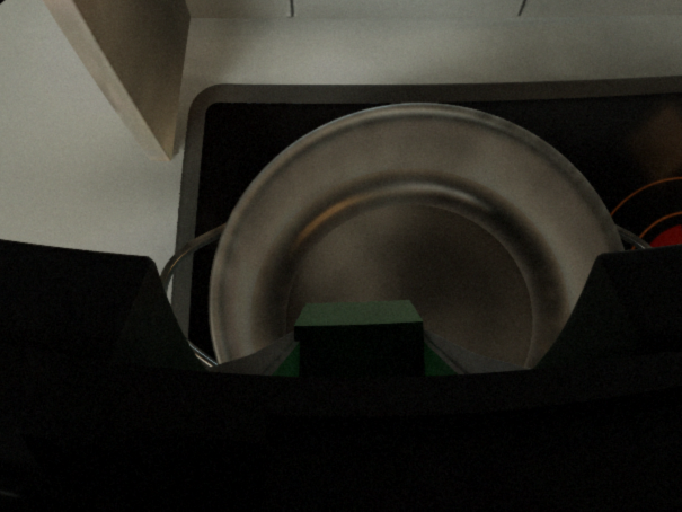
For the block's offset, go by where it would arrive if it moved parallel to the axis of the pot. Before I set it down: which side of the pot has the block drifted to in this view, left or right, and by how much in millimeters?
Left, 18.6 millimeters

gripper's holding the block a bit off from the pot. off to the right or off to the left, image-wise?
to the left

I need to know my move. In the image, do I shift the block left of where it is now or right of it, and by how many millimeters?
Right of it, 18.6 mm

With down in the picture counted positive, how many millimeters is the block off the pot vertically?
21.9 mm

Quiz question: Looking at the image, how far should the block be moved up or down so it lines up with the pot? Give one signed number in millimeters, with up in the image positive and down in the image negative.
+21.9 mm

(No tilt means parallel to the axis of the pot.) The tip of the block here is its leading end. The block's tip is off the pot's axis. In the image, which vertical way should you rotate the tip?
Down
